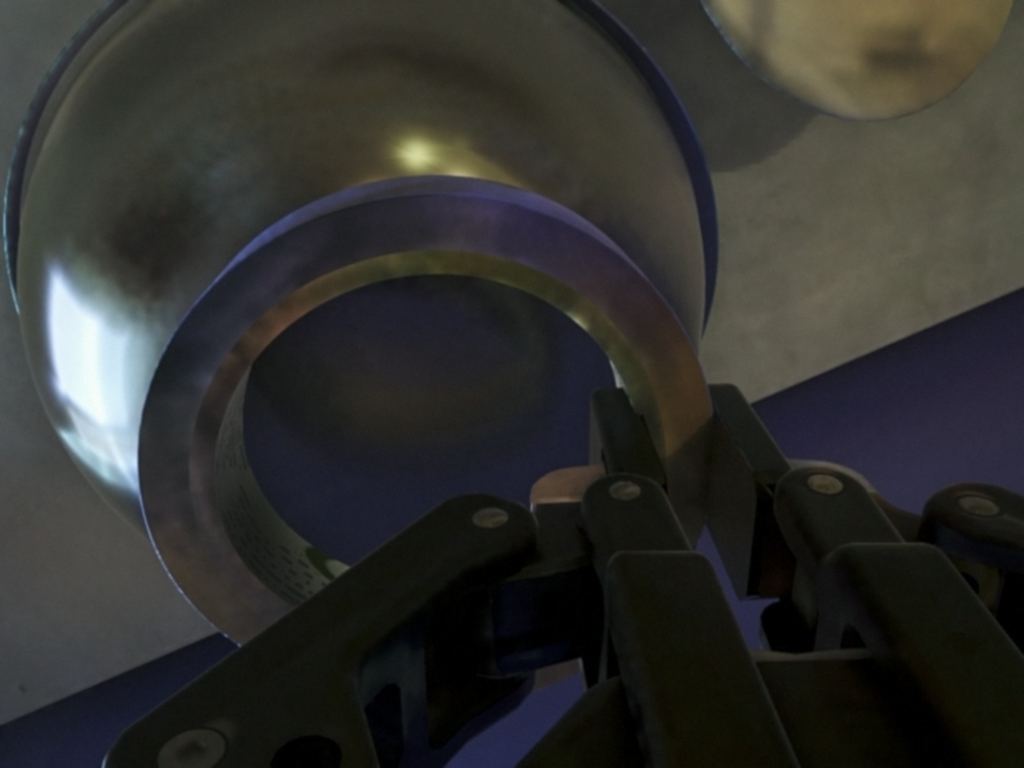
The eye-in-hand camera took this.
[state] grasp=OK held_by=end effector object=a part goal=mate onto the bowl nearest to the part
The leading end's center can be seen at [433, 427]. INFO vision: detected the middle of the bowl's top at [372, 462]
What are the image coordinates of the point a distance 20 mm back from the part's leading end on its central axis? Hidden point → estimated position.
[427, 474]
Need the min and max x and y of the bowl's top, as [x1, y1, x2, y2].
[162, 283, 570, 603]
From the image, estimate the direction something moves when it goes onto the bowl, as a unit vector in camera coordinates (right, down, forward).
[-0.10, -0.56, 0.82]
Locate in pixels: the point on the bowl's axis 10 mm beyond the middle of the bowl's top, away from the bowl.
[372, 492]
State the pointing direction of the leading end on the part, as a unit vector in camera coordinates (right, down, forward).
[-0.03, -0.36, 0.93]
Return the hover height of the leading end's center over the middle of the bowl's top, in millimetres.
19 mm
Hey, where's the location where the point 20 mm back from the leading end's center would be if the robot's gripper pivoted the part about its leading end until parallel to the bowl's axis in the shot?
[437, 496]
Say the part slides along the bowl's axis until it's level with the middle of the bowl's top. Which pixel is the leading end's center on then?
[429, 373]
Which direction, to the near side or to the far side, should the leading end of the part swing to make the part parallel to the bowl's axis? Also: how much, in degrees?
near side, 13°
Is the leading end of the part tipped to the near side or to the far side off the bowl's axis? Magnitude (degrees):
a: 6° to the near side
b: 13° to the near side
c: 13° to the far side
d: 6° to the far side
c
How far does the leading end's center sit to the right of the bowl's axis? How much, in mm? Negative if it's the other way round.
12
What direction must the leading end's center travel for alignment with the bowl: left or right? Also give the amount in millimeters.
left, 12 mm
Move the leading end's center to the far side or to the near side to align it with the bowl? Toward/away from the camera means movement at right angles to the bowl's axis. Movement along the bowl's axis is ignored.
far side
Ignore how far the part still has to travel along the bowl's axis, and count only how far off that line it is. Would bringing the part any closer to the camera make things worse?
Yes
